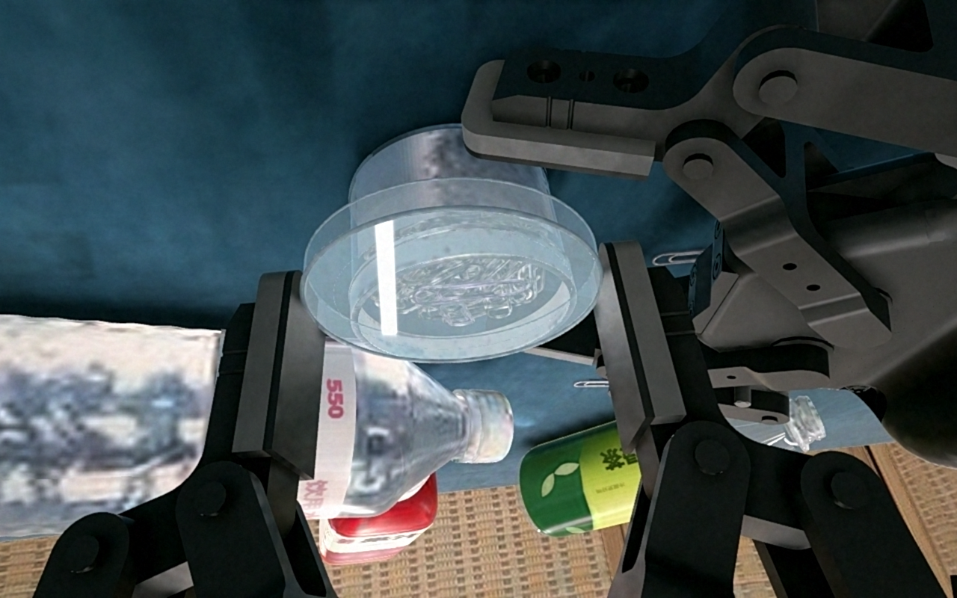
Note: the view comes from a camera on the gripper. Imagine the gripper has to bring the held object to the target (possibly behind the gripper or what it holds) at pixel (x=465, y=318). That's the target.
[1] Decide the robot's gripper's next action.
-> Swing the held object's tail end 3° right, pivoting on its leading end. Shift the held object 1.6 mm right and 24.7 mm away from the camera. Then slide it straight on.
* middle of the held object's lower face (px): [453, 274]
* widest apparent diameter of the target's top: 227 px
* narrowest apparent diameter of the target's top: 107 px
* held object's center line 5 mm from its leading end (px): [454, 295]
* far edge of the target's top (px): [471, 362]
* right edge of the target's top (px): [577, 303]
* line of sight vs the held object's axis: 58°
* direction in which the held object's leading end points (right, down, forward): [-0.07, -0.87, 0.50]
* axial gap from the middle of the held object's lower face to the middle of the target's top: 2.0 mm
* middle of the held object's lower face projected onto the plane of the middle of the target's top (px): [452, 267]
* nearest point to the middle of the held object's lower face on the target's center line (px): [466, 325]
